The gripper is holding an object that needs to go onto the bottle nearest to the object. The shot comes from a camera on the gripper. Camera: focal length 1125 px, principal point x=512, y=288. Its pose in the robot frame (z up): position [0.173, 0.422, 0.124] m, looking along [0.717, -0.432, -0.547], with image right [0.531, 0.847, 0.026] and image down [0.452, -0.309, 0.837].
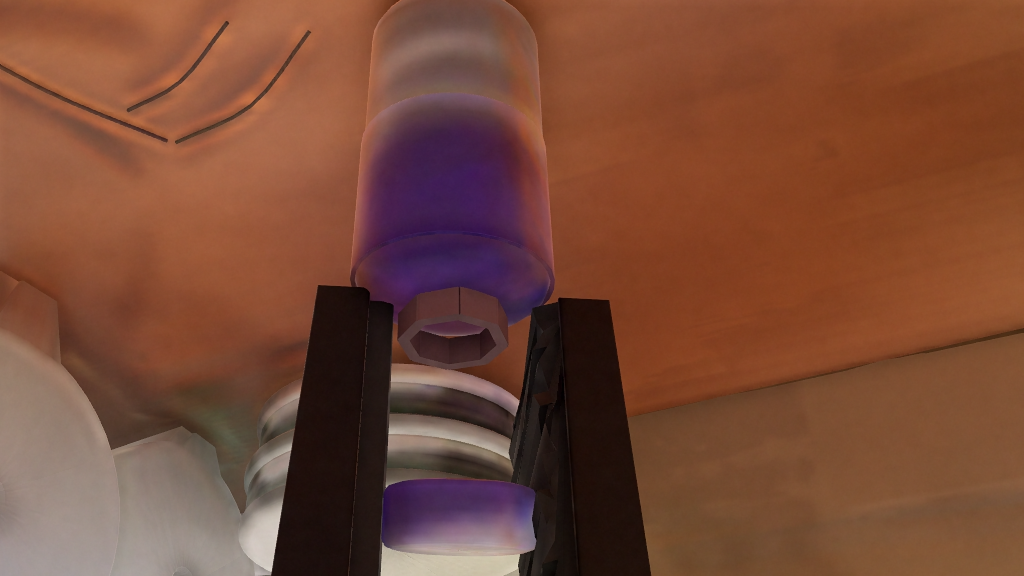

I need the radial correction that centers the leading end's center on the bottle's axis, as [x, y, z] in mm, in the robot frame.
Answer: [-3.3, 1.1, 0.0]
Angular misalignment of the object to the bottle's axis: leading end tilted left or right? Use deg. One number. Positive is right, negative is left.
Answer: +2
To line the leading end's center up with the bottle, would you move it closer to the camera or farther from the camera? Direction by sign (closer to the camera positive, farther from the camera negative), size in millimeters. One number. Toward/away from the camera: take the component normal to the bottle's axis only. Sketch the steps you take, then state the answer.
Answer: Leading end at x=460, y=487, bottle at x=453, y=343
Gap along the axis ≈ 17.5 mm
Pushed straight on, it lands at x=460, y=356
Its miss has a component of 13.7 px farther from the camera
Scale that way ≈ 4.06 px/mm
Offset = 13.7 / 4.06 = 3.4 mm
=> +3.4
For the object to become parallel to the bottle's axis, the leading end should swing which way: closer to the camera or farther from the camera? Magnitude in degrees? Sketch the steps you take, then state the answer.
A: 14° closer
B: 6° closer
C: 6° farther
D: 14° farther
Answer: If it were straight, the object would be seen about 67° from end-on
It's seen about 81° from end-on
Its rear end leans 81 - 67 = 14° farther from the camera, so its leading end points closer to the camera
=> D
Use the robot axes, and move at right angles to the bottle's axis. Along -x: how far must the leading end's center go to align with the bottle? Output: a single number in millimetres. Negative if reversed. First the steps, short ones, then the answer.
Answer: Move right ≈ -1.0 mm, along [0.57, 0.82, 0.00]
Move farther from the camera ≈ -3.4 mm, along [0.82, -0.57, 0.00]
x: -1.0 × 0.57 + -3.4 × 0.82 = -3.4 mm
=> +3.4
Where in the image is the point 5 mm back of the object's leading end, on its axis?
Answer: x=459, y=531
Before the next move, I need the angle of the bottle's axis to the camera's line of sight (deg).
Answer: 60°
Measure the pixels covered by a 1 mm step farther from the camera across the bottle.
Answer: 4.1
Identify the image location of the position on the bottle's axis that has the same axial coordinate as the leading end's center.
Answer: x=452, y=475
